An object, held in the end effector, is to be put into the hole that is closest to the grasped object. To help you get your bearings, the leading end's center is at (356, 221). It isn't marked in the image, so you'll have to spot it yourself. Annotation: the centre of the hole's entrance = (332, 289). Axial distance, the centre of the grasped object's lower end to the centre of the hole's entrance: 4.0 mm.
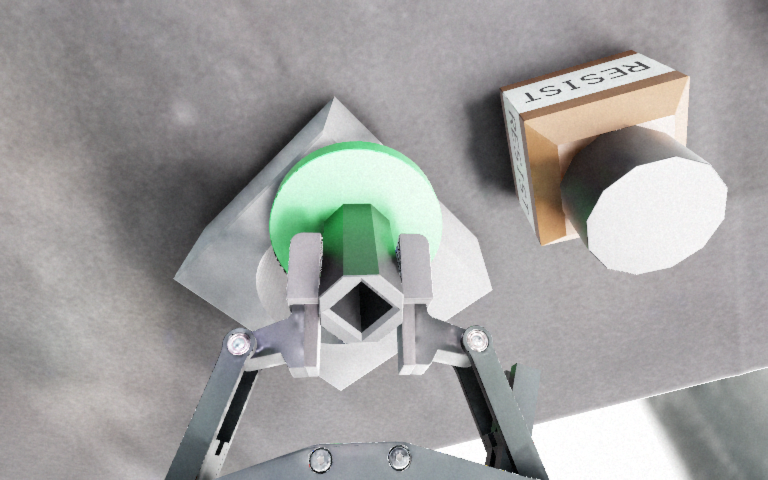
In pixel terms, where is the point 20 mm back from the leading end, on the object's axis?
(358, 252)
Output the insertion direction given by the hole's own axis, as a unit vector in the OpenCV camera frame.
[0.01, -0.54, 0.84]
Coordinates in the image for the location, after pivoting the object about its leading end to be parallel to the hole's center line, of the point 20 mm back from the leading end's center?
(352, 256)
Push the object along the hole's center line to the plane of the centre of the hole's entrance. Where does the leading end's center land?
(357, 215)
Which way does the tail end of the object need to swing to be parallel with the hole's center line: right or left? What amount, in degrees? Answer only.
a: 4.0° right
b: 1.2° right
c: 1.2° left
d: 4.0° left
d
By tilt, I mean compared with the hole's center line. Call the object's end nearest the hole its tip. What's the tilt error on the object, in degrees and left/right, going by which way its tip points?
4.0° left
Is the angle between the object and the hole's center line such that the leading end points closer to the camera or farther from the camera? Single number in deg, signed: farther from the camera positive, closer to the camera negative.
4.7
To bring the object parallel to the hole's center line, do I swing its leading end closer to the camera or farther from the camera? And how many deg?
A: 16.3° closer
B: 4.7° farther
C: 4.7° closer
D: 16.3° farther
C
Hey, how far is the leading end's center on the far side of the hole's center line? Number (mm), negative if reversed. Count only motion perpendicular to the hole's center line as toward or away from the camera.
-33
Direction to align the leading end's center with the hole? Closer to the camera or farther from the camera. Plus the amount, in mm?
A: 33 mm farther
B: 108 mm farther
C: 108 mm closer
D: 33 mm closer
A
